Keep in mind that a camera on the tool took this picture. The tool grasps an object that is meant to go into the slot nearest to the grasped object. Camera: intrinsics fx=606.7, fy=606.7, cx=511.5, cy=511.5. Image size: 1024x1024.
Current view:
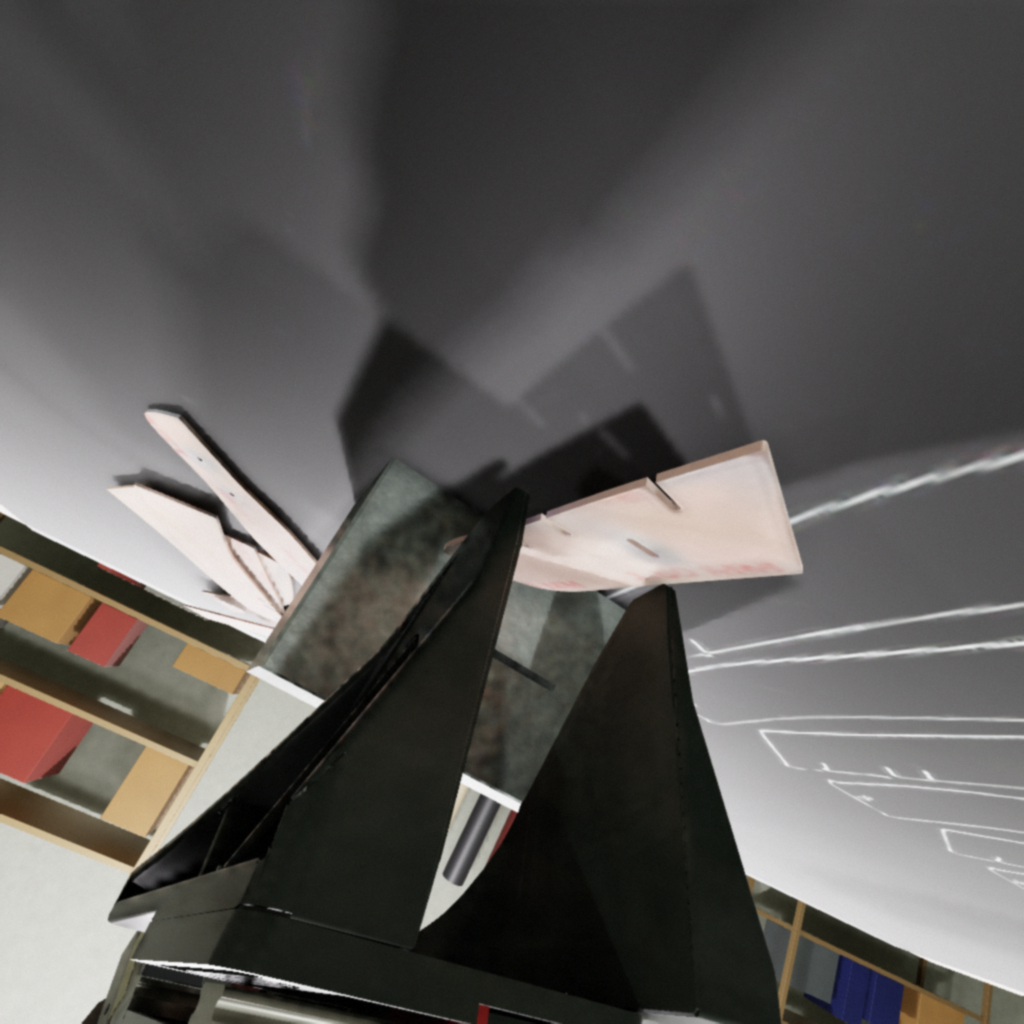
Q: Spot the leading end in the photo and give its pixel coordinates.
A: (496, 572)
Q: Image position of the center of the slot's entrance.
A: (497, 655)
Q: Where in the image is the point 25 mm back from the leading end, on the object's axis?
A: (538, 562)
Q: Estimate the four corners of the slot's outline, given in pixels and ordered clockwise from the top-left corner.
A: (438, 615), (555, 685), (552, 692), (435, 622)
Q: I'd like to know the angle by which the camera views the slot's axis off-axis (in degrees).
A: 24.7
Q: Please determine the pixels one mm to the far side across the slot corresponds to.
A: 3.1
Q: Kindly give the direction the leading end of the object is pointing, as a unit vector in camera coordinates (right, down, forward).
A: [-0.44, 0.19, 0.88]
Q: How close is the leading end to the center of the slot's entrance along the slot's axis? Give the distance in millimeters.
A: 8.9 mm
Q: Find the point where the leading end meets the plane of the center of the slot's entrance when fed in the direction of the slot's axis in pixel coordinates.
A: (484, 577)
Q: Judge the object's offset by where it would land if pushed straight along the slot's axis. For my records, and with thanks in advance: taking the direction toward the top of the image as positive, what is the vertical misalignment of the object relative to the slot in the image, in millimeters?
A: +23.0 mm
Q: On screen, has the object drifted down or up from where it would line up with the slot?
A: Up
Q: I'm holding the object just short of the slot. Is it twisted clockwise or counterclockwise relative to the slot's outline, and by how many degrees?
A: Counterclockwise, 13.7 degrees.
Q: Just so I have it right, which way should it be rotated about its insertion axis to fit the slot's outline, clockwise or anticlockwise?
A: Clockwise
